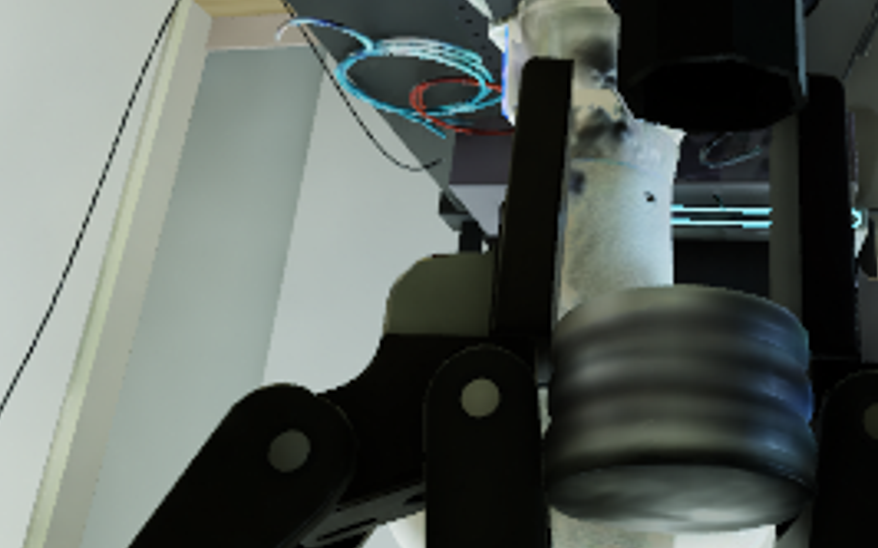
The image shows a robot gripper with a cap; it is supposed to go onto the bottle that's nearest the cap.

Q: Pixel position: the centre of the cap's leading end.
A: (679, 336)
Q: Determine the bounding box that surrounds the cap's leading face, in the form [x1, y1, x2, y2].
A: [552, 282, 808, 381]
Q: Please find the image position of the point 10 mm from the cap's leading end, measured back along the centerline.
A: (679, 424)
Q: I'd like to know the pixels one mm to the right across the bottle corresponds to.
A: 8.0
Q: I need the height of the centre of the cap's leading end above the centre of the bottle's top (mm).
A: 28.7
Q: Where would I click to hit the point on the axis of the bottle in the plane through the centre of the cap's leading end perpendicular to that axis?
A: (710, 329)
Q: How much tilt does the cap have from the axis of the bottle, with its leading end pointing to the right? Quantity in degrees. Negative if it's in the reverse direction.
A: -1
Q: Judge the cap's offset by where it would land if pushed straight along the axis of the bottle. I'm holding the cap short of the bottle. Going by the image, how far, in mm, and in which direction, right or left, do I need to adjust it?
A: 3.6 mm, right
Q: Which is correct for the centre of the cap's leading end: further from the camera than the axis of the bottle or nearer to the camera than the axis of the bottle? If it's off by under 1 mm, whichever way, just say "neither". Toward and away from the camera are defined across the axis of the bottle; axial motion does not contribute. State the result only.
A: Further
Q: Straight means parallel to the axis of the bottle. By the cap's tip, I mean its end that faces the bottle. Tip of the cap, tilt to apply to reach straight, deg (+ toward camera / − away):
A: 9°
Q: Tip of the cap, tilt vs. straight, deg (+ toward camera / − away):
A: -9°
